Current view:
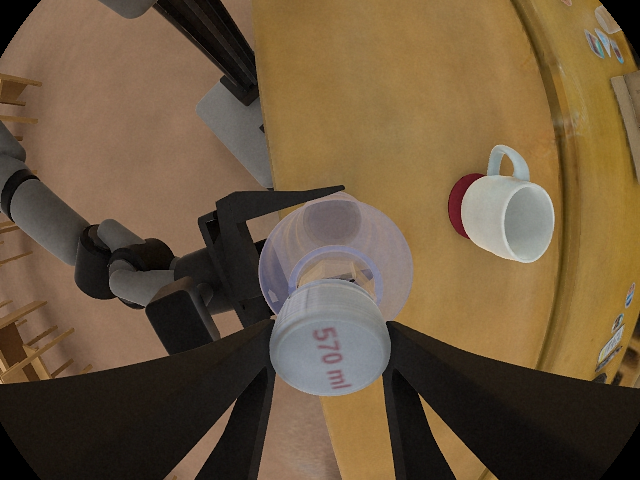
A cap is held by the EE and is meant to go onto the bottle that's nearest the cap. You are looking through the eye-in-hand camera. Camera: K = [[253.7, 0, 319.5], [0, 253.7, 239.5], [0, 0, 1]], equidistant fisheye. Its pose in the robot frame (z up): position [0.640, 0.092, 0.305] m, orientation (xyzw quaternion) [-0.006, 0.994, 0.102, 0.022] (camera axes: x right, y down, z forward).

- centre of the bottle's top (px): (335, 311)
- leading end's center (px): (329, 322)
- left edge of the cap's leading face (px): (280, 321)
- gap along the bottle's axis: 1.9 mm
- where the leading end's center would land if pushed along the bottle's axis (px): (329, 319)
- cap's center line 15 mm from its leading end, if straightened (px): (329, 349)

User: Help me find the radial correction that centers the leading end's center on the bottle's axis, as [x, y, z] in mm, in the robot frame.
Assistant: [-1.8, -3.0, 0.0]

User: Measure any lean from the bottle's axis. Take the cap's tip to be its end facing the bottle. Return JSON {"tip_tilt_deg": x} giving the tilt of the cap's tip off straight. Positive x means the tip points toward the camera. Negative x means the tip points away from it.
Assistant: {"tip_tilt_deg": 5}

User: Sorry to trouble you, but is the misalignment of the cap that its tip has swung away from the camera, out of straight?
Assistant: No

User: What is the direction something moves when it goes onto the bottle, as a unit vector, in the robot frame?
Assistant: [0.00, 0.00, -1.00]

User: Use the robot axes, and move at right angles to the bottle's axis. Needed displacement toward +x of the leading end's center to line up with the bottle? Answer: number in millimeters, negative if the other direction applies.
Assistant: -1.8

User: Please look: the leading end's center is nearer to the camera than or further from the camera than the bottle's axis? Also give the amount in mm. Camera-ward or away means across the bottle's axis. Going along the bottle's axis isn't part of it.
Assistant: further, 2.9 mm

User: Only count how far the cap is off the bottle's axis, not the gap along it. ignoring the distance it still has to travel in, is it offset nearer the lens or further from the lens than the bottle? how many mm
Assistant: further from the lens, 2.9 mm

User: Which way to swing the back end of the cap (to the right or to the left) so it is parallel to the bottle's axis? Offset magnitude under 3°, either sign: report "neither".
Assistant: neither

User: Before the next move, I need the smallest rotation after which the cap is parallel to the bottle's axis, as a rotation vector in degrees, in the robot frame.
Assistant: [5, 1, 0]
